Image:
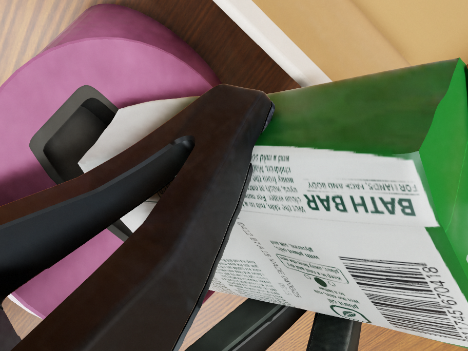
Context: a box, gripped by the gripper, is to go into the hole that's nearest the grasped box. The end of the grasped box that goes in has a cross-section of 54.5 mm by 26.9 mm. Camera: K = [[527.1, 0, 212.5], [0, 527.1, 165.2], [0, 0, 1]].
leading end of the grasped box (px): (157, 201)
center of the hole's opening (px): (130, 182)
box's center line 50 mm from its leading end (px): (308, 211)
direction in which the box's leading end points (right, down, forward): [-0.72, 0.01, 0.70]
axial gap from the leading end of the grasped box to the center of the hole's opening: 25.0 mm
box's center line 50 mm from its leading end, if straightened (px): (267, 186)
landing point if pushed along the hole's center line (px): (123, 206)
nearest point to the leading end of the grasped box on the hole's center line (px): (165, 174)
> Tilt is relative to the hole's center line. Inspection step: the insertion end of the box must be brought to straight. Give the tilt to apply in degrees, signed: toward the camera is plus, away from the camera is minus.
-13°
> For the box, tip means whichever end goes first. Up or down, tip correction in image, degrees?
Down 8°
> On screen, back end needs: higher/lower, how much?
Higher, 8°
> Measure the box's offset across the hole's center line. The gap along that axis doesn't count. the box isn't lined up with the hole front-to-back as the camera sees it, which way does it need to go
back, away from the camera
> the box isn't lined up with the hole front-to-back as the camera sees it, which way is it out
forward, toward the camera
